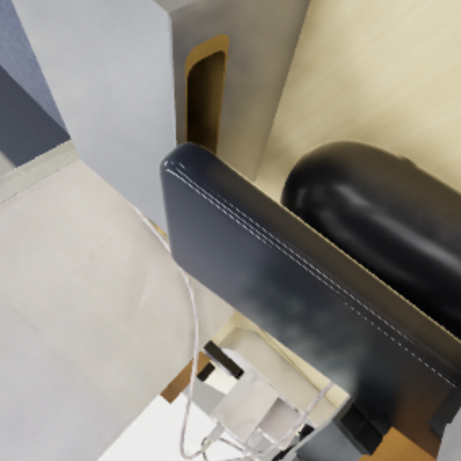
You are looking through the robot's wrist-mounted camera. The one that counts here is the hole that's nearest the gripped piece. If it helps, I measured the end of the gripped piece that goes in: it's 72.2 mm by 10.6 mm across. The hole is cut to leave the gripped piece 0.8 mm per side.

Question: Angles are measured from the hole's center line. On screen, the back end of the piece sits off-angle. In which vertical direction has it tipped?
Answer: Up

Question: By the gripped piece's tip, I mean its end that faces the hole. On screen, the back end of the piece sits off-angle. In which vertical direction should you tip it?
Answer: Down

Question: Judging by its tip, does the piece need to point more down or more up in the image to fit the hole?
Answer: up

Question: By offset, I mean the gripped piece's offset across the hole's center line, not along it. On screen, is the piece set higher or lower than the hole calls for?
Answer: lower

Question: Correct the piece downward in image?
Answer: No

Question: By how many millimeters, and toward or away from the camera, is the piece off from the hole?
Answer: 6.3 mm away from the camera.

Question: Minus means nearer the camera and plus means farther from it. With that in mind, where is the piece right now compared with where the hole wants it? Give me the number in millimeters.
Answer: +6.3 mm

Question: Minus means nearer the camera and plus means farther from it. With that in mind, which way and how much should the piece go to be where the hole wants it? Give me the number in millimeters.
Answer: -6.3 mm
